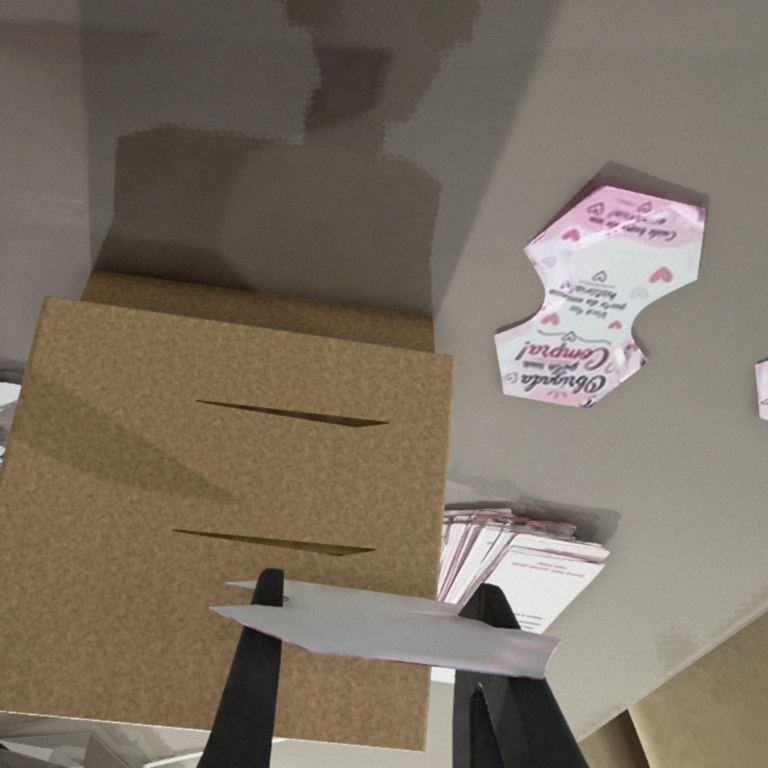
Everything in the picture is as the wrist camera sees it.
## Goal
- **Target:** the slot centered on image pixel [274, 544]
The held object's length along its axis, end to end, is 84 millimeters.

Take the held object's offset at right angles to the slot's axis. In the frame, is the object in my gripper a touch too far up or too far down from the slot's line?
down
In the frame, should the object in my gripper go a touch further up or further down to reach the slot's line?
up
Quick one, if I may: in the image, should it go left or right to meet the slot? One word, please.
left
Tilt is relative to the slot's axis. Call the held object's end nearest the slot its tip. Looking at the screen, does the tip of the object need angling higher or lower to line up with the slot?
Lower
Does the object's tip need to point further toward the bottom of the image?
Yes
